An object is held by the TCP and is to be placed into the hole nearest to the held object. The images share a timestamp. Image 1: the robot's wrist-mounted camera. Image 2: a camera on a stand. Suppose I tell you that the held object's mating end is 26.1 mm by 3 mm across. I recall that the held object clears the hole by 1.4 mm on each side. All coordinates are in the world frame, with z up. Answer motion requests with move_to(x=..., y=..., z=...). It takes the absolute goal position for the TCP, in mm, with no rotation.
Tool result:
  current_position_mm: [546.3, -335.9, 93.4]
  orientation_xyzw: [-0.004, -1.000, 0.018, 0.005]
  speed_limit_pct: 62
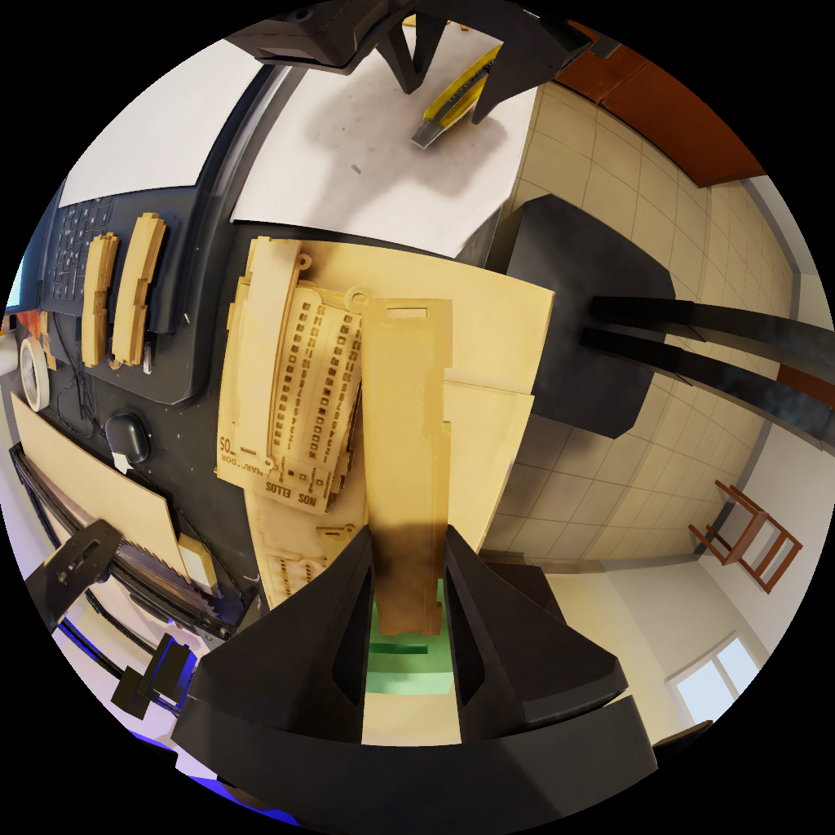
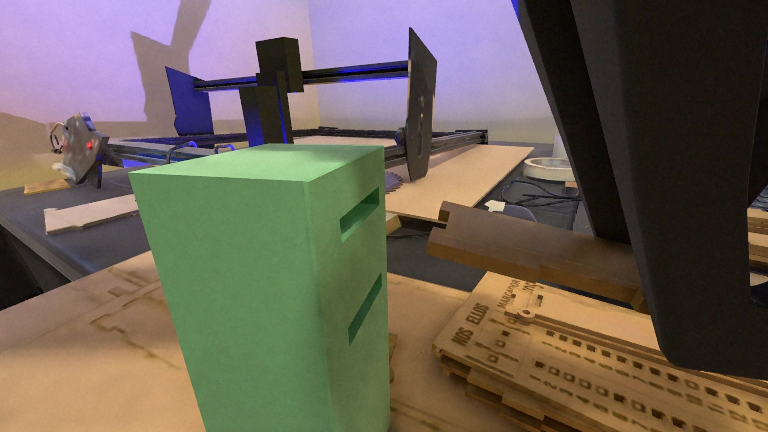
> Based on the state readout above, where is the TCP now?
[546.3, -335.9, 93.4]

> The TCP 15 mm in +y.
move_to(x=546.3, y=-320.9, z=93.4)
